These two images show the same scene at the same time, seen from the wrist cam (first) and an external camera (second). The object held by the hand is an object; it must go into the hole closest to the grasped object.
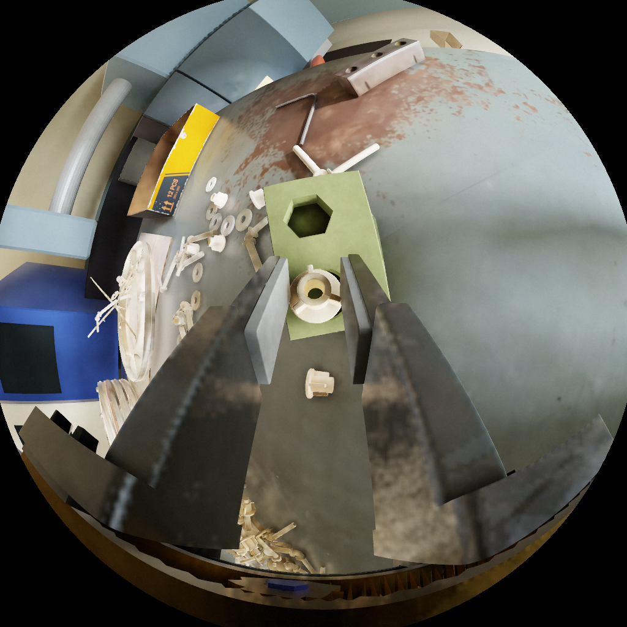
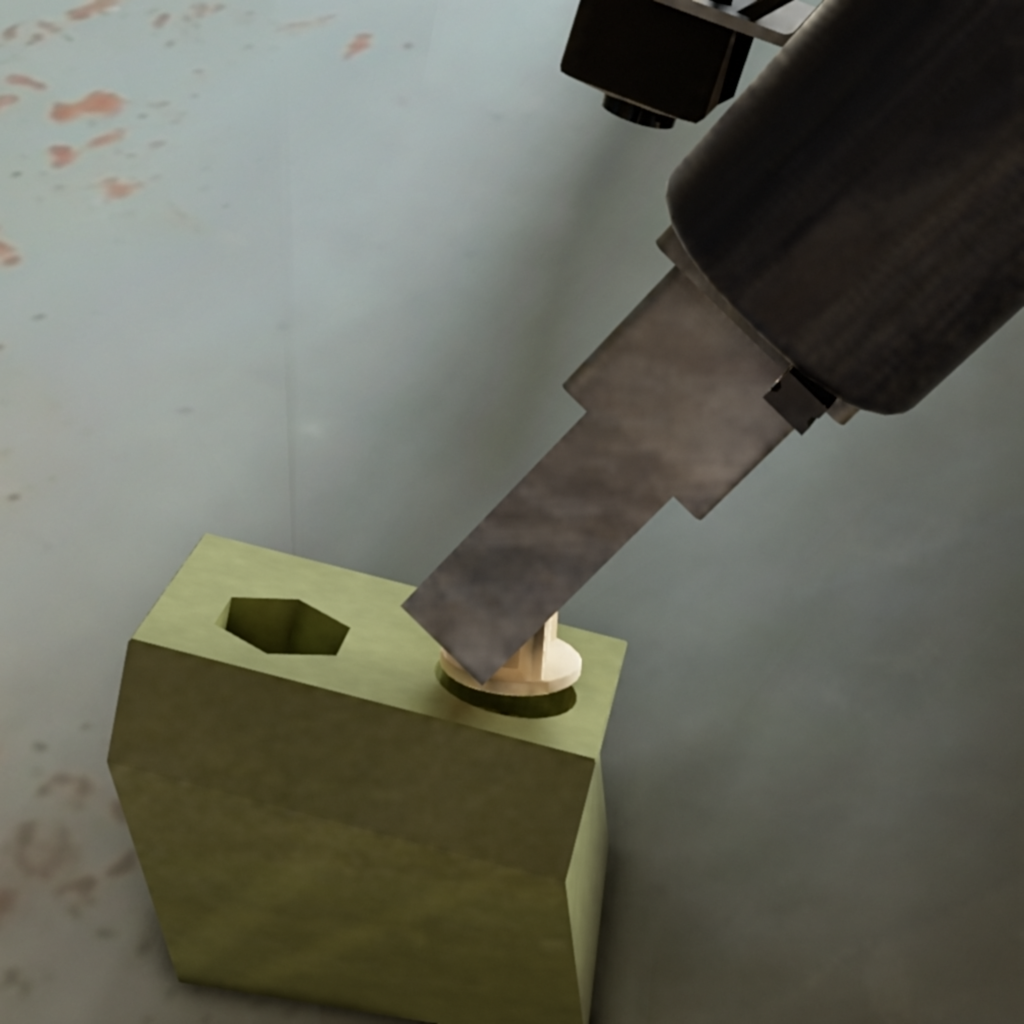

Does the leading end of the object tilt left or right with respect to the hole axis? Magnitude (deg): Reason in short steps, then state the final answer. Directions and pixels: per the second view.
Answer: Leading end at [509, 667]
10 mm back along its center line: [514, 612]
If it were straight, that would be at [522, 614]
The difference has a component of 7.7 px left
At about 5.96 px/mm, that's 7.7 / 5.96 = 1.3 mm
Its rear end leans asin(1.3 / 10) = 7° that way, so its leading end points right
Answer: Right, 7°

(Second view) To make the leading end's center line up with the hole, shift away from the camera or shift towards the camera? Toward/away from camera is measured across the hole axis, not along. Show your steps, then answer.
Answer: Leading end at [509, 667], hole at [505, 683]
Gap along the axis ≈ 4.8 mm
Pushed straight in, it lands at [503, 692]
Its miss has a component of 9.4 px towards the camera
Scale that way ≈ 2.49 px/mm
Offset = 9.4 / 2.49 = 3.8 mm
Answer: Away

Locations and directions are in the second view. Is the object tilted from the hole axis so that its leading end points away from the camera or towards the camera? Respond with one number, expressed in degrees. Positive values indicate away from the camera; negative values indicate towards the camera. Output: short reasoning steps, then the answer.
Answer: If it were straight, the object would be seen about 65° from end-on
It's seen about 67° from end-on
Its rear end leans 67 - 65 = 2° away from the camera, so its leading end points towards the camera
Answer: -2
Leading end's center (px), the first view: [315, 296]
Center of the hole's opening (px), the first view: [323, 294]
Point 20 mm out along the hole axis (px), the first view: [324, 293]
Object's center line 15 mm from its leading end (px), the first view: [314, 290]
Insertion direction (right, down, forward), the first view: [0.03, -0.06, 1.00]
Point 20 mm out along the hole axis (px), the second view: [530, 578]
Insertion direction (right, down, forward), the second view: [-0.21, 0.91, 0.36]
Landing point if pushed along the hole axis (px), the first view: [316, 296]
